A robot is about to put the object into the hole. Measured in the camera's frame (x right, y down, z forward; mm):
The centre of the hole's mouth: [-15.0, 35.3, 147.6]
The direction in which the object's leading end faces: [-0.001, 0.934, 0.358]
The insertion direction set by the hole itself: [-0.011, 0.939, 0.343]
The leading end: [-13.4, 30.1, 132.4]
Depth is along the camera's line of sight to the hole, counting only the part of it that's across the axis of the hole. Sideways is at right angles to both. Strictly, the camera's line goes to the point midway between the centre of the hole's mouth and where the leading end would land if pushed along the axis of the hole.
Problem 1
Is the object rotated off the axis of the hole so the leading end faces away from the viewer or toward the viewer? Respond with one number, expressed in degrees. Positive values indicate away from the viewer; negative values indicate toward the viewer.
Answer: 1
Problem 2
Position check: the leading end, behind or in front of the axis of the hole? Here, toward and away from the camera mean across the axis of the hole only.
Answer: In front
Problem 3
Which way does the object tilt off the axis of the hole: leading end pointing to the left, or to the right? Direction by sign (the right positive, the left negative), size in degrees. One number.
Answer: 1
